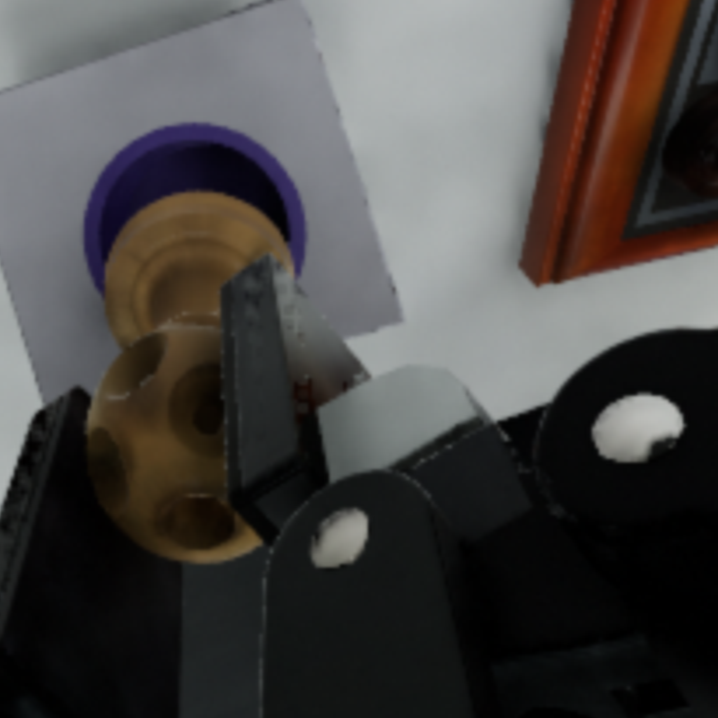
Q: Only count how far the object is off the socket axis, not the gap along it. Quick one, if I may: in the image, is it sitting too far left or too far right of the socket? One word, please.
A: right
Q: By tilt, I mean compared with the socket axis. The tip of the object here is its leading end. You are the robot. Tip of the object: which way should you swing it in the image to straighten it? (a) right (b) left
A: a
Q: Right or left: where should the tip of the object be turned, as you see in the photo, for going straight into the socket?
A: right
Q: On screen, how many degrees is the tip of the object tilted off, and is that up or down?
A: 16°, up
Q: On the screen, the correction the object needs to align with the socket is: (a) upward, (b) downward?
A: (a) upward
